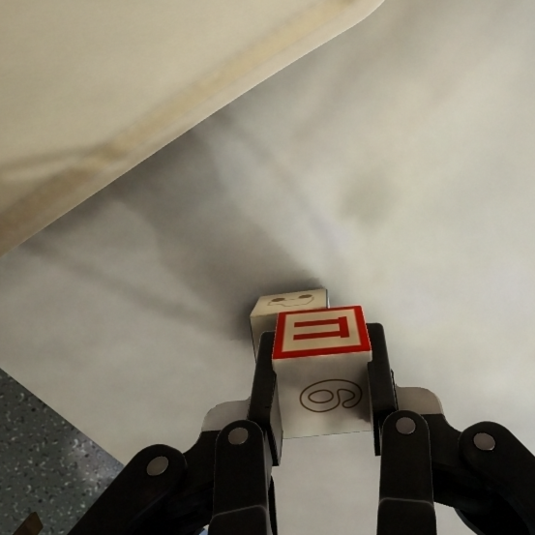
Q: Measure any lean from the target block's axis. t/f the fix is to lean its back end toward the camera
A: true
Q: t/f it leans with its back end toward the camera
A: false
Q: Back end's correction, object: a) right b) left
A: b
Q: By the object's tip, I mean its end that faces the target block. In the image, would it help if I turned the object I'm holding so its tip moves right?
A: Yes
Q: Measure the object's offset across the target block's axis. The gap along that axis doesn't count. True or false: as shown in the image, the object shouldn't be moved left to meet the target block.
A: False
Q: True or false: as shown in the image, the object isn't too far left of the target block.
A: True
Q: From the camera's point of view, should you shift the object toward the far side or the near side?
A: The far side
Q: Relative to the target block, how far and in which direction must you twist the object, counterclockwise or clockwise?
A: Twist it 3° counterclockwise.
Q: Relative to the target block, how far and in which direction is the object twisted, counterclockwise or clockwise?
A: It's twisted 3° clockwise.
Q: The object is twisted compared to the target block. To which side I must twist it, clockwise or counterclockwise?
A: Counterclockwise
